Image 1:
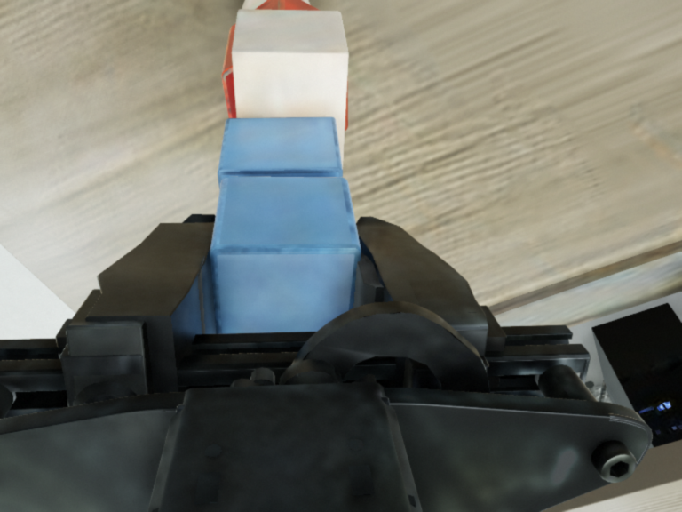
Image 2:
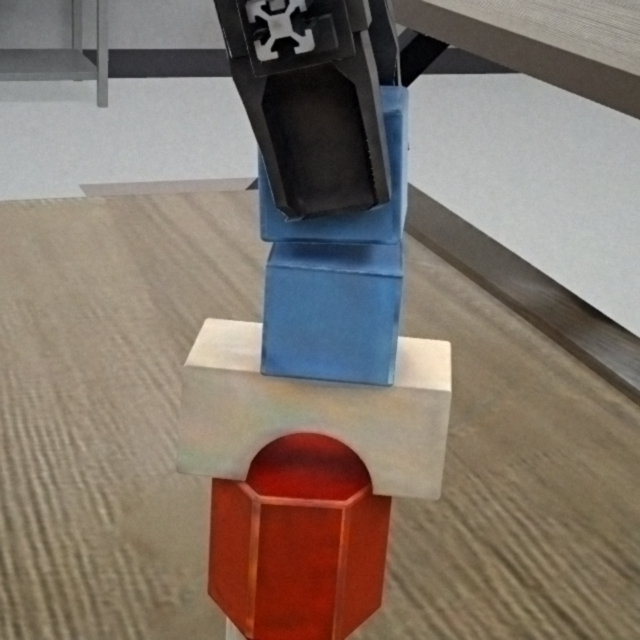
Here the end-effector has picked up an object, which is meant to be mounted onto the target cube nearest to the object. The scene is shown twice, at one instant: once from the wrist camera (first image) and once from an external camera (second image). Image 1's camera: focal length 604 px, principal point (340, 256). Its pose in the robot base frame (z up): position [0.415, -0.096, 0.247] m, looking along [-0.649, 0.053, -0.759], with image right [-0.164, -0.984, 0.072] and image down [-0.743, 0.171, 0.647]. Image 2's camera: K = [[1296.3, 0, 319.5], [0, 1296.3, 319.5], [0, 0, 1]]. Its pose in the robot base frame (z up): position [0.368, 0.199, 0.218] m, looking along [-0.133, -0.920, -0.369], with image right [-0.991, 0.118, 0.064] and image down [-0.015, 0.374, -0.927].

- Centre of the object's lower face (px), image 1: (284, 230)
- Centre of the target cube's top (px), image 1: (282, 221)
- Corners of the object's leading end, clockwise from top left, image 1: (220, 172), (348, 175), (339, 280), (226, 280)
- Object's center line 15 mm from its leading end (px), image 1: (285, 267)
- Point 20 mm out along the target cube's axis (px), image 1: (282, 275)
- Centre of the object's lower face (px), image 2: (335, 225)
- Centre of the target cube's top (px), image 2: (338, 247)
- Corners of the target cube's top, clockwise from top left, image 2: (278, 222), (405, 232), (404, 275), (263, 263)
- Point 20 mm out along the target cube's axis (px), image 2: (344, 160)
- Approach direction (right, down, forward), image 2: [-0.06, 0.93, 0.37]
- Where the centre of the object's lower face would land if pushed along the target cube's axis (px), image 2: (334, 246)
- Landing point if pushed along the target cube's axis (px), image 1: (284, 218)
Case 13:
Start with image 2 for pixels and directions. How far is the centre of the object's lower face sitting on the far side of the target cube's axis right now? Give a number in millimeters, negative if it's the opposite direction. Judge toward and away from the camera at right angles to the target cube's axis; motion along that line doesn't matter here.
0.6
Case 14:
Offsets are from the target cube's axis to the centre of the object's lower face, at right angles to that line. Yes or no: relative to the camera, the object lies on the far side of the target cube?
Yes
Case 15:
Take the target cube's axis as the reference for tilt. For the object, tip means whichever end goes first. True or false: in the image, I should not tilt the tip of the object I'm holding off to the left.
False
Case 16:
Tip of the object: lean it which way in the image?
Left
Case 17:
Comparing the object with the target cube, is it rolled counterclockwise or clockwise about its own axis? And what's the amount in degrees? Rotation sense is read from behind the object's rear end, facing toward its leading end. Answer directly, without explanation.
3 deg clockwise
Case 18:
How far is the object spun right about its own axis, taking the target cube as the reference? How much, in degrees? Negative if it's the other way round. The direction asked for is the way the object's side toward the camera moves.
-3
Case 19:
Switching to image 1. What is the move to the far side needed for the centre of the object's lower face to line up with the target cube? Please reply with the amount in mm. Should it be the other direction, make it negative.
0.9
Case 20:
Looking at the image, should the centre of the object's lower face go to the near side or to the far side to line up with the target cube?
Far side
